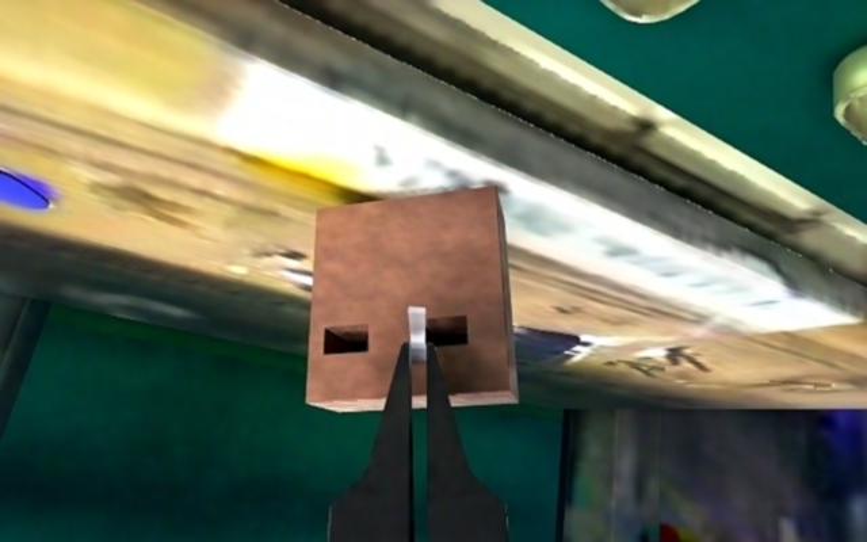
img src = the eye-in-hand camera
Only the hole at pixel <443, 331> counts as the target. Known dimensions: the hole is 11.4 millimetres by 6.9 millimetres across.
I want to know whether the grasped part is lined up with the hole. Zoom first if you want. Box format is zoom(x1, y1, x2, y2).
zoom(360, 300, 520, 460)
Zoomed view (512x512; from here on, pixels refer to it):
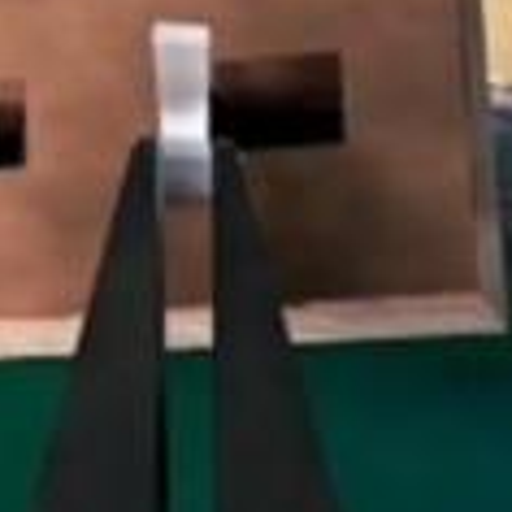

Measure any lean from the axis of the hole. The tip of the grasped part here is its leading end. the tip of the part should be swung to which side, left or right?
right

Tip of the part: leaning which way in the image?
Left

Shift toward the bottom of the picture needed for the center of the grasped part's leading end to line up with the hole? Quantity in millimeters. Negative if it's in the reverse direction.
-7.2

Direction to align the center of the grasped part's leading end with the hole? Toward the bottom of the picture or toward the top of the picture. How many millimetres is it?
Up, 7.2 mm

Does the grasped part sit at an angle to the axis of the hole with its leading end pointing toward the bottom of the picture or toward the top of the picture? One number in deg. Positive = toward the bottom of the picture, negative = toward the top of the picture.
5.4

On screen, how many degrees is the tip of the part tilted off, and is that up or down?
5.4°, down

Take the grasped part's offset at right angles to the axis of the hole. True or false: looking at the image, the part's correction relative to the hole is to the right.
True

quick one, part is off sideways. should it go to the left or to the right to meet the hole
to the right

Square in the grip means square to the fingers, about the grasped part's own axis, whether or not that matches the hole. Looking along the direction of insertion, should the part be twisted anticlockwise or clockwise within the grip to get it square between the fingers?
anticlockwise

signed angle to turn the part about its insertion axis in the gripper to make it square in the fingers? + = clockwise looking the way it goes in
-5.3°
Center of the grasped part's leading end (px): (187, 191)
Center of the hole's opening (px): (265, 102)
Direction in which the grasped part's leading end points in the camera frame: [-0.01, 0.43, 0.90]
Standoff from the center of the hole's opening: 4.4 mm
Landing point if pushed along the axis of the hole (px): (202, 203)
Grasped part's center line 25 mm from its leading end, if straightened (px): (78, 107)
